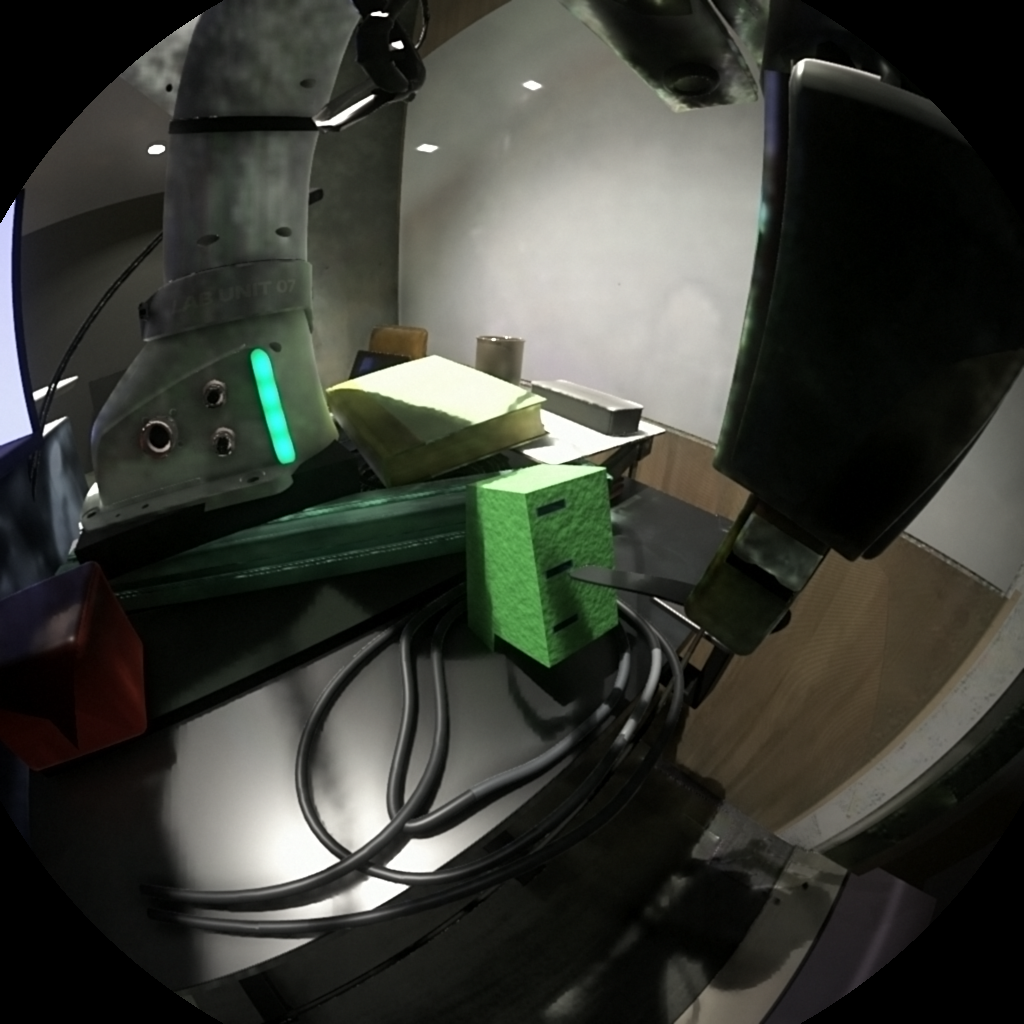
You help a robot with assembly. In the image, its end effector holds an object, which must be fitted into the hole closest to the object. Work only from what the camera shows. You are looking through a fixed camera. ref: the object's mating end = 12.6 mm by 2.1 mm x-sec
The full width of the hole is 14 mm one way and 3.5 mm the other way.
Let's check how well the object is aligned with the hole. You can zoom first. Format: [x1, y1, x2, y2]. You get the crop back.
[510, 480, 670, 640]
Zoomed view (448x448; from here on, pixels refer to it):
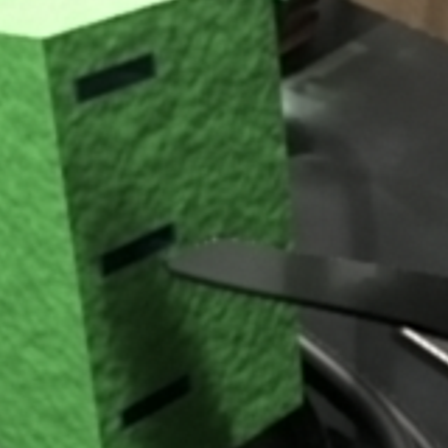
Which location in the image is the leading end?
[189, 252]
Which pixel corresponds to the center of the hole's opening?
[138, 249]
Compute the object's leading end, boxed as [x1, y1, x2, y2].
[158, 235, 218, 270]
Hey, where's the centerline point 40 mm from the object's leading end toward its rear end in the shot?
[427, 315]
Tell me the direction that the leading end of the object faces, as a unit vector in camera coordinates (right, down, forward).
[-0.56, -0.08, 0.83]
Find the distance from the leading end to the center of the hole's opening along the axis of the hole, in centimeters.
1.35 cm
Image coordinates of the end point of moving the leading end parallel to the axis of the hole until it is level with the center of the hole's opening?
[125, 231]
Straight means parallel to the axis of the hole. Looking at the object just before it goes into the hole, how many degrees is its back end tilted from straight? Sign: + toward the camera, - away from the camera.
+2°
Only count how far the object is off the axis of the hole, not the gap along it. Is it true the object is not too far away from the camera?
Yes
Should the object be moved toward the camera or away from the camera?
away from the camera
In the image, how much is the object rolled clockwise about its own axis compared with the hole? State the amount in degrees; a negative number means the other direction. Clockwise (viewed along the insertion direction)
2
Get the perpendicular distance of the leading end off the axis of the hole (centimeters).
0.42 cm
